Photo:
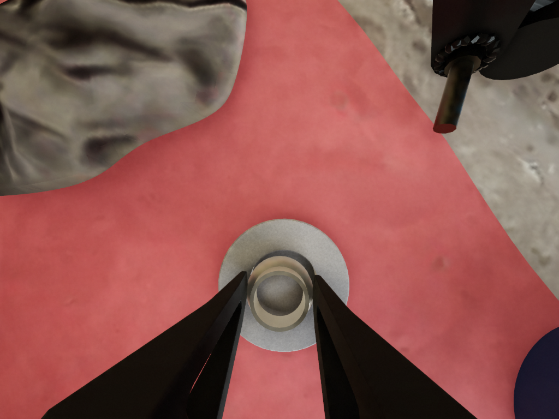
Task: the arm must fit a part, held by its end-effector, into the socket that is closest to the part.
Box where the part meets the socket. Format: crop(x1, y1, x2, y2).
crop(180, 210, 320, 350)
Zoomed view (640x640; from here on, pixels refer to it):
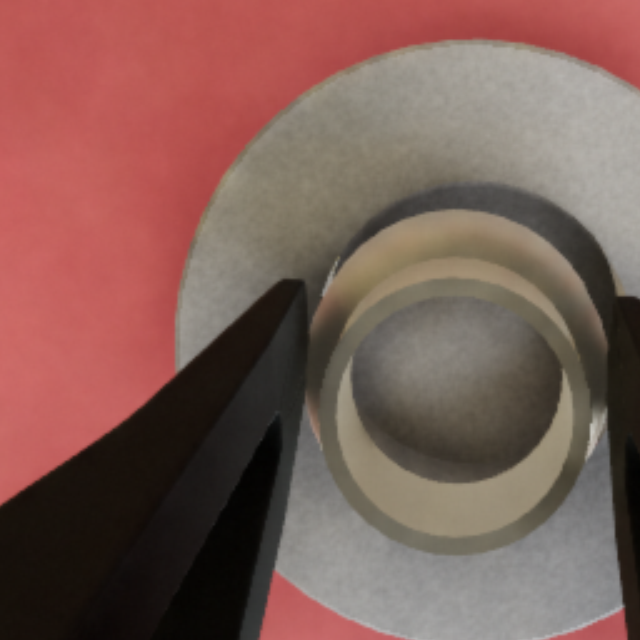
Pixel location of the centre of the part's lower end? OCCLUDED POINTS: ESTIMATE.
(457, 356)
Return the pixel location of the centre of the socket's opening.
(473, 340)
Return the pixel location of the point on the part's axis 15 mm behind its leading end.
(455, 404)
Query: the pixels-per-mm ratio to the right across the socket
7.4
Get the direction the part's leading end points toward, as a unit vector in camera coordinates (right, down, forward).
[0.02, 0.05, 1.00]
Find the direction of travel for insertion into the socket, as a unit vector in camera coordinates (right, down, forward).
[0.01, 0.05, 1.00]
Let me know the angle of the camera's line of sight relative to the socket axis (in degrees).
19°
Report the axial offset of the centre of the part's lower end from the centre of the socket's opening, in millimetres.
4.7 mm
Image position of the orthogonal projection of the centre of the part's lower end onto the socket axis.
(474, 352)
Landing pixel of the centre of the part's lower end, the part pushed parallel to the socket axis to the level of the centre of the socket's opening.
(457, 343)
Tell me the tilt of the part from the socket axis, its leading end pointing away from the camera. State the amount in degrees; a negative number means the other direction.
0
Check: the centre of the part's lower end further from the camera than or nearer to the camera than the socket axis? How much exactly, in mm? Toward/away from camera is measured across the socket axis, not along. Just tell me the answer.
Further, 0.5 mm
